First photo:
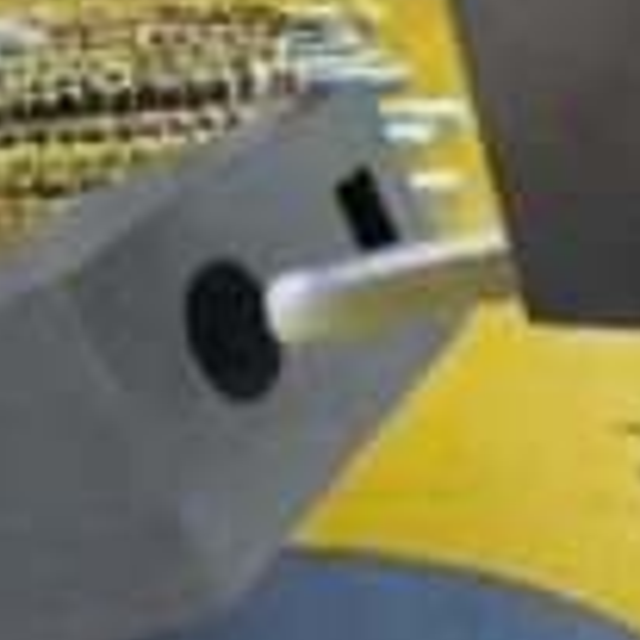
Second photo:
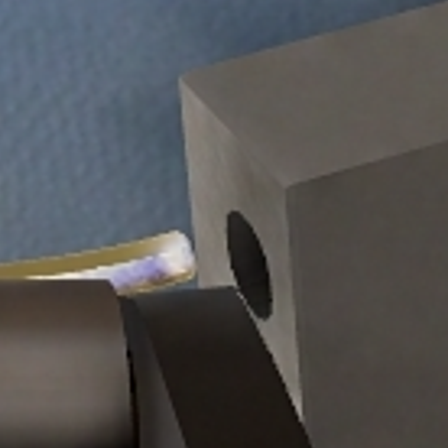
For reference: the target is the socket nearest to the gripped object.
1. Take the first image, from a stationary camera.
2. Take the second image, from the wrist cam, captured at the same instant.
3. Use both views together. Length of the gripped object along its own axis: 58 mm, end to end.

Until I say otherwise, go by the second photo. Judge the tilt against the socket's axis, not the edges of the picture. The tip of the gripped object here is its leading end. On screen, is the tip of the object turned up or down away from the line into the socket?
down

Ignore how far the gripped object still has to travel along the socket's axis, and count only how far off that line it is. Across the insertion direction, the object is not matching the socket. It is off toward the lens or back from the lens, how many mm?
Toward the lens, 2 mm.

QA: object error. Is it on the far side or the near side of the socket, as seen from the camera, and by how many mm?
Near side, 2 mm

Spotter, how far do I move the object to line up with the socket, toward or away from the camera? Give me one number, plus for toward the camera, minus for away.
-2 mm

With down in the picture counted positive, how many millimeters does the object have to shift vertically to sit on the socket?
2 mm

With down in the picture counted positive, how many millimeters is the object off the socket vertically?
-2 mm
